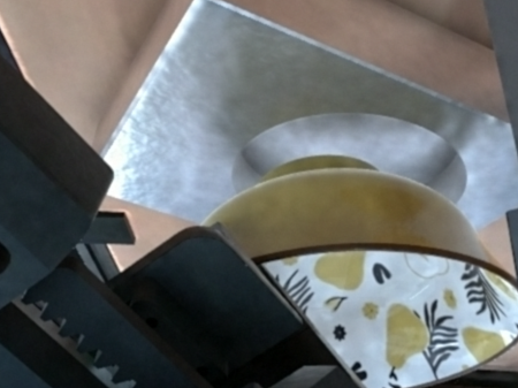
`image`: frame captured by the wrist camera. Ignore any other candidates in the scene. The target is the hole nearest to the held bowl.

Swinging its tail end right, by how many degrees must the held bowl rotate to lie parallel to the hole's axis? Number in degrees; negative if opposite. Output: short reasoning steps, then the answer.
Leading end at [319, 193]
50 mm back along its center line: [335, 322]
If it were straight, that would be at [316, 324]
The difference has a component of 18.8 px right
At about 3.09 px/mm, that's 18.8 / 3.09 = 6.1 mm
Its tail end leans asin(6.1 / 50) = 7° that way, so its leading end points left
=> -7
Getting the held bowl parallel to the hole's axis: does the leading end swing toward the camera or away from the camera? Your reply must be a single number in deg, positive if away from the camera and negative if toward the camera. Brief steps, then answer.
Leading end at [319, 193]
50 mm back along its center line: [335, 322]
If it were straight, that would be at [316, 324]
The difference has a component of 1.7 px toward the camera
At about 1.16 px/mm, that's 1.7 / 1.16 = 1.5 mm
Its tail end leans asin(1.5 / 50) = 2° that way, so its leading end points away from the camera
=> -2
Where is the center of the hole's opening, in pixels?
[346, 184]
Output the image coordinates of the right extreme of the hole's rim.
[466, 186]
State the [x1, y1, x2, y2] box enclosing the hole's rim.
[231, 113, 466, 239]
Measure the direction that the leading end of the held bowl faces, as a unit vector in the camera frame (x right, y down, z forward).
[-0.04, -0.77, 0.64]
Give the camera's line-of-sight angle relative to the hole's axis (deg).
58°
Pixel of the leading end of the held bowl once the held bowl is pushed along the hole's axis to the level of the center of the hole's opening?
[319, 183]
